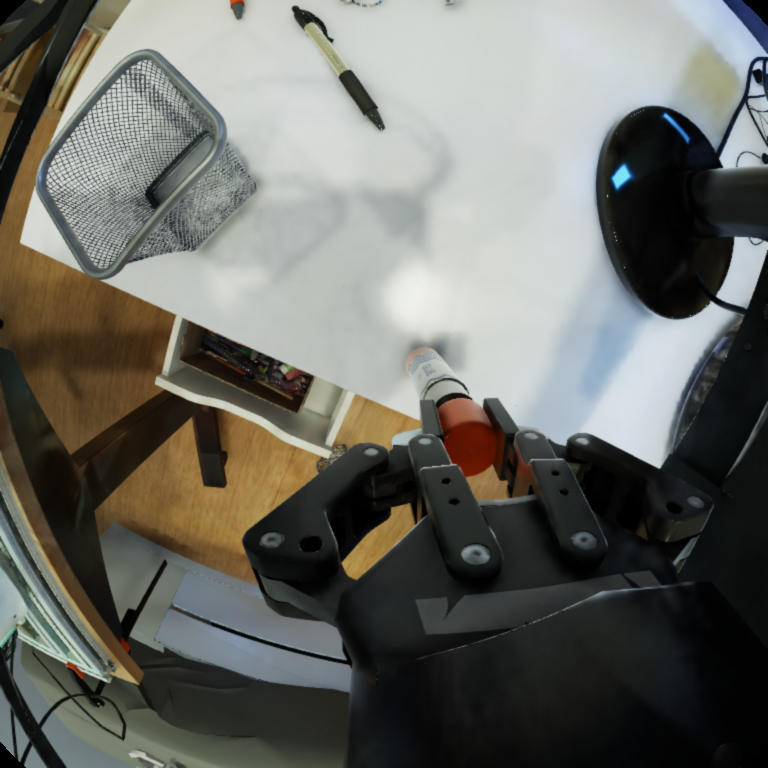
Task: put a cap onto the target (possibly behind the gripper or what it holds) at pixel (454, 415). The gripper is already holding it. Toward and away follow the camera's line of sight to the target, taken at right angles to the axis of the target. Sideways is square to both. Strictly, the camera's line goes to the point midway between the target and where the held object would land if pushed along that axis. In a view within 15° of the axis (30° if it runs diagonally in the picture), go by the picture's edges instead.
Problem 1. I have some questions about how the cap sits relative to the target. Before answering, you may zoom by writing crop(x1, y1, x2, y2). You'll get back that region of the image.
crop(380, 360, 500, 480)
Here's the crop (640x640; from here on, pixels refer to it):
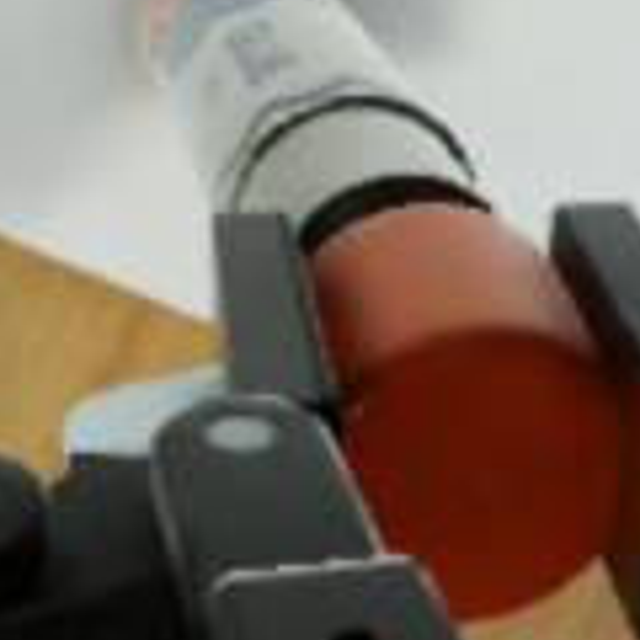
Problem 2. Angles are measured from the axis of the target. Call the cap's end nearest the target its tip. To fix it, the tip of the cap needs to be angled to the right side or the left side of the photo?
It needs to be angled to the left side.
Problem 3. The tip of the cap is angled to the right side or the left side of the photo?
It is angled to the right side.
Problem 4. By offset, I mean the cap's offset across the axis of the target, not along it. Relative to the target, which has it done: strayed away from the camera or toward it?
away
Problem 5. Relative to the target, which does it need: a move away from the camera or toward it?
toward
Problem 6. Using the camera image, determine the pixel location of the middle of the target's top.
x=397, y=295
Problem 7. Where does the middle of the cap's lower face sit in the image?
x=421, y=346
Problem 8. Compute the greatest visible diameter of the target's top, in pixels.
256
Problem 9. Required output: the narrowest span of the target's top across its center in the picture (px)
226
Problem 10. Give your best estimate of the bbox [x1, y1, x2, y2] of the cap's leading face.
[269, 204, 571, 478]
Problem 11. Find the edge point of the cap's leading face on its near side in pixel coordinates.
x=349, y=225
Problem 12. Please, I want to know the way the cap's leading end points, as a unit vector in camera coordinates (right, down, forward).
[0.02, -0.34, 0.94]
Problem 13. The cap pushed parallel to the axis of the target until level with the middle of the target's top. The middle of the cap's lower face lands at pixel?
x=400, y=309
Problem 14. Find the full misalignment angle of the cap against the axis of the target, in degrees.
5
